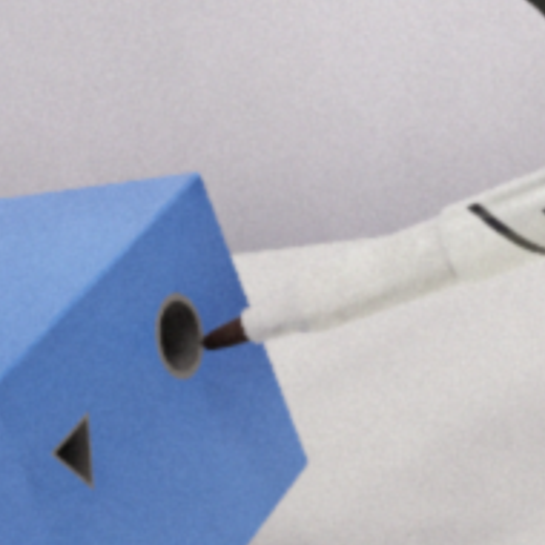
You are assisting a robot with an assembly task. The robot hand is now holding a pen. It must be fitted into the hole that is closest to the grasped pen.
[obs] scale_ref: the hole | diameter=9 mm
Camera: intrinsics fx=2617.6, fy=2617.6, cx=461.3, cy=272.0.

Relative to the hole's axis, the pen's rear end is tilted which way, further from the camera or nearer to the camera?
Further

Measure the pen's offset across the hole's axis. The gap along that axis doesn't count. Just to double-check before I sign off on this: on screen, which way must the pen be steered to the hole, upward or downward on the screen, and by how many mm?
Upward, 1.3 mm

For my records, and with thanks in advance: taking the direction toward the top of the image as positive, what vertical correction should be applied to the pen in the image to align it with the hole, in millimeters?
+1.3 mm

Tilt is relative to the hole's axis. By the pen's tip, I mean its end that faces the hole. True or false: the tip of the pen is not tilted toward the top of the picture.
True

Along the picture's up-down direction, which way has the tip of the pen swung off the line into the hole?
Downward
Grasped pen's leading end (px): [203, 344]
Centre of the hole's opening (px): [179, 336]
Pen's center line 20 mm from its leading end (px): [342, 291]
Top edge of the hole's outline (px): [176, 300]
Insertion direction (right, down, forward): [-0.89, 0.10, 0.45]
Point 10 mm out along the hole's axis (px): [248, 329]
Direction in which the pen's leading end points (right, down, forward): [-0.88, 0.33, 0.33]
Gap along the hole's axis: 2.6 mm
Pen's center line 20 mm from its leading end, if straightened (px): [342, 330]
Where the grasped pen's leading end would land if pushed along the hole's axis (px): [185, 346]
